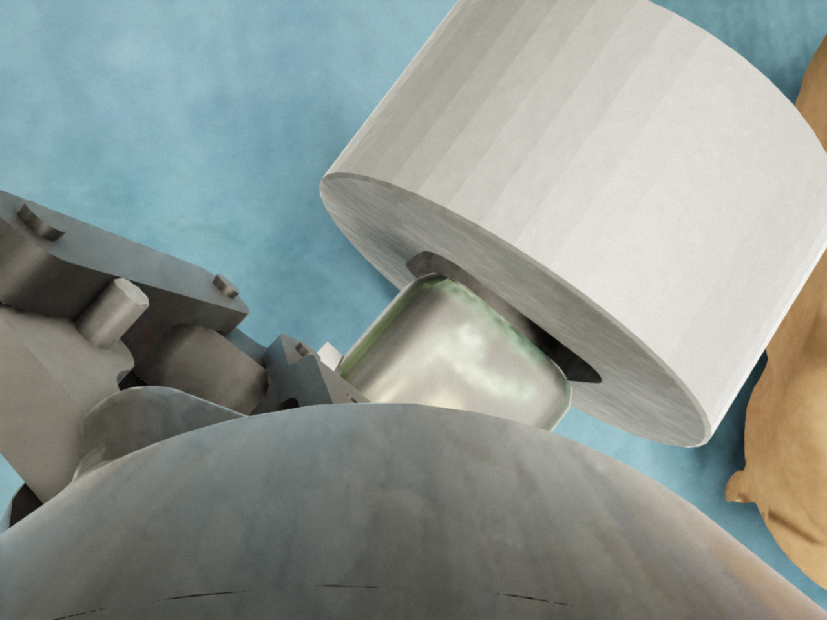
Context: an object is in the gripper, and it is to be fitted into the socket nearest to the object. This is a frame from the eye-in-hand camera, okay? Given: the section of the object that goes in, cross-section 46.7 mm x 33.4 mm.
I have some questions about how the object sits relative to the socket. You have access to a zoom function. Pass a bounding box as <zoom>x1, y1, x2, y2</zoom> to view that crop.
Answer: <zoom>360, 60, 790, 490</zoom>
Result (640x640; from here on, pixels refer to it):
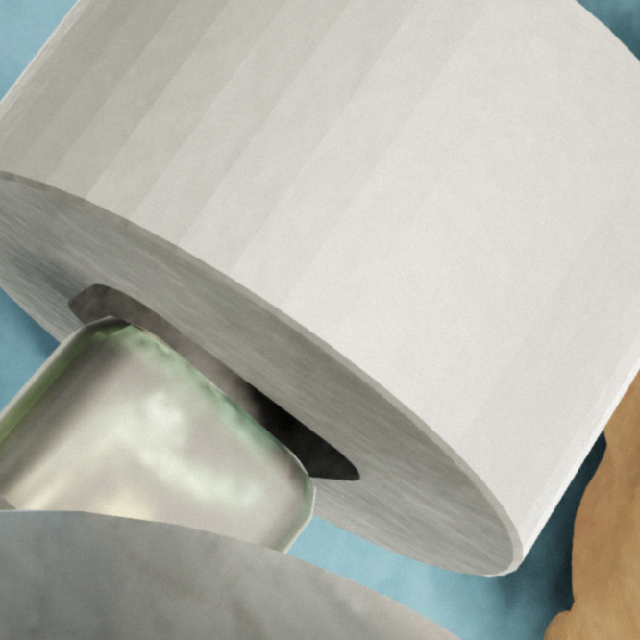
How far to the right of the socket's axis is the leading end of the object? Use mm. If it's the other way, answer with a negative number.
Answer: 0.6
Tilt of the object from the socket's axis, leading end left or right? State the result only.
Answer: right
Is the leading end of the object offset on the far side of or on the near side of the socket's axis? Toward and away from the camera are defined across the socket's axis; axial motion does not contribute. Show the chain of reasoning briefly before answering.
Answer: Leading end at [201, 402], socket at [206, 387]
Gap along the axis ≈ 3.4 mm
Pushed straight in, it lands at [212, 385]
Its miss has a component of 5.0 px to the near side
Scale that way ≈ 1.33 px/mm
Offset = 5.0 / 1.33 = 3.8 mm
Answer: near side
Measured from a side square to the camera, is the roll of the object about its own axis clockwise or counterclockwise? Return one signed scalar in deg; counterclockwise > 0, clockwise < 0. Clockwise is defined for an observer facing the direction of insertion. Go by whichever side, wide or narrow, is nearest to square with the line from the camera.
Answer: -10
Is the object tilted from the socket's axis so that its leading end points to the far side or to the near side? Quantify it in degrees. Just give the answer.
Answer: 1° to the far side
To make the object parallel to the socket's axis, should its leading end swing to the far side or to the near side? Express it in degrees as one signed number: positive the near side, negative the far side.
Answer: 1
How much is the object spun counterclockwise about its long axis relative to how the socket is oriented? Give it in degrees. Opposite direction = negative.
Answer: 2
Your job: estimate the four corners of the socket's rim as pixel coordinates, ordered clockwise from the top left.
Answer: [59, 306], [106, 275], [382, 483], [285, 474]
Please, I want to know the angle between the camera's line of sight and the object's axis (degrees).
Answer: 78
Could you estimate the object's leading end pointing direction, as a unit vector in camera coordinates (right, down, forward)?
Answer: [0.63, -0.76, 0.17]
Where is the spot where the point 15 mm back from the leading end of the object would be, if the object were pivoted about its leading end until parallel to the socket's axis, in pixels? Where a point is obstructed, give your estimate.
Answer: [148, 478]
